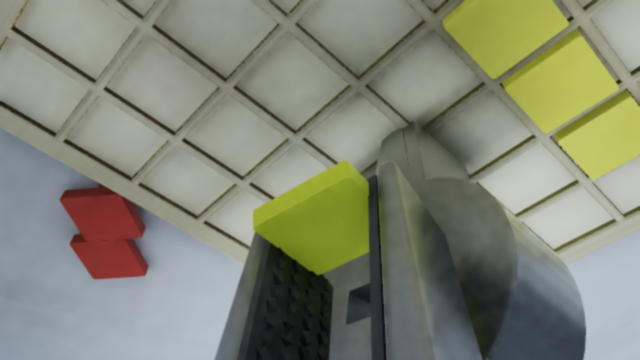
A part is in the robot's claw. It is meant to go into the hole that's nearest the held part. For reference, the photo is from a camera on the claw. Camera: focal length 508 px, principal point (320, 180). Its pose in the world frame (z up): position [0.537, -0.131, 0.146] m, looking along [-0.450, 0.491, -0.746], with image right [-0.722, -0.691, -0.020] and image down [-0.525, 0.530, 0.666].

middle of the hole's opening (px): (389, 292)
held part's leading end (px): (358, 248)
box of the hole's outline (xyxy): [345, 255, 438, 325]
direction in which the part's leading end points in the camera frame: [0.56, 0.53, 0.63]
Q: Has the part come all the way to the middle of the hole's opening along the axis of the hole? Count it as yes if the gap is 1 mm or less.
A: no
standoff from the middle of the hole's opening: 17.2 mm
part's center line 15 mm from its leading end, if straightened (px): (313, 217)
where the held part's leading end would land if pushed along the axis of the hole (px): (405, 279)
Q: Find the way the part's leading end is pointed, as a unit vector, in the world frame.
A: [-0.97, 0.20, -0.13]
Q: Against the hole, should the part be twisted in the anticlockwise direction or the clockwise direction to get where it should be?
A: clockwise
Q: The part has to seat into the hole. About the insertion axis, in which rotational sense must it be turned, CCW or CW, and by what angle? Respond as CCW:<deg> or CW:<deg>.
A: CW:11.2
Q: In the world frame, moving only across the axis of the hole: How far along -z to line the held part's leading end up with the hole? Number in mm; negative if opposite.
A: -1.1
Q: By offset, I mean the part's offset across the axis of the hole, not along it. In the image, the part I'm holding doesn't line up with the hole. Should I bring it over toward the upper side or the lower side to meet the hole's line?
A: lower
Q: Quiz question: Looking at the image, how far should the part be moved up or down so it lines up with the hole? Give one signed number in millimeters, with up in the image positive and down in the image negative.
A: -4.9 mm
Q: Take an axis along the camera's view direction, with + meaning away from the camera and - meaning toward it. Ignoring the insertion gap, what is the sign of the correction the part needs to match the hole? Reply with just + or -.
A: +
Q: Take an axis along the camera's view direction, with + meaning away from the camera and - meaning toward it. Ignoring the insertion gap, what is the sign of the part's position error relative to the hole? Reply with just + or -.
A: -
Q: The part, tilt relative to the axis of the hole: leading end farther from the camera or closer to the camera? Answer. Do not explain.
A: farther
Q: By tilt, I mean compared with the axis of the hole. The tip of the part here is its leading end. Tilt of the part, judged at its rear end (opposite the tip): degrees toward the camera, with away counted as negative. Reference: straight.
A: 13.4°
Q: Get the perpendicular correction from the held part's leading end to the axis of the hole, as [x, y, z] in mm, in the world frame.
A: [0.0, 5.4, 1.1]
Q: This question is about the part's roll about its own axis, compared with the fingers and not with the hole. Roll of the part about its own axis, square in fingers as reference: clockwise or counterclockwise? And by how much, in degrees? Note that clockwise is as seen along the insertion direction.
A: 0.9° counterclockwise
